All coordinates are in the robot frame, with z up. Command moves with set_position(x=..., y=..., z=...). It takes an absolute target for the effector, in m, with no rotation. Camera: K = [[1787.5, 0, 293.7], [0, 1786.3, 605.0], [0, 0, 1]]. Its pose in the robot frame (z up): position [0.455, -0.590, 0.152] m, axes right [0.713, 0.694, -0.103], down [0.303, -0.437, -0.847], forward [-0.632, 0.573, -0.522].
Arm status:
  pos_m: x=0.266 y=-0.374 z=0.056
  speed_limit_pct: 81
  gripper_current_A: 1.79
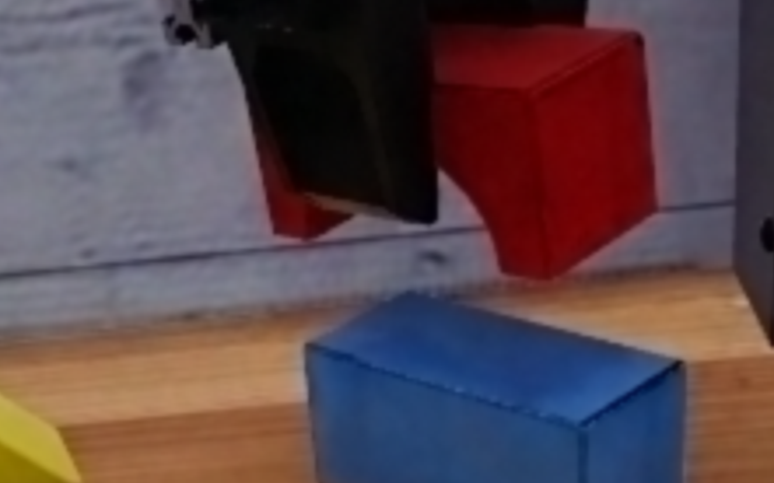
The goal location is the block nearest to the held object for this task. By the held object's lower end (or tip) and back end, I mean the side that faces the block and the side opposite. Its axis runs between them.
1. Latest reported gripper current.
1.79 A
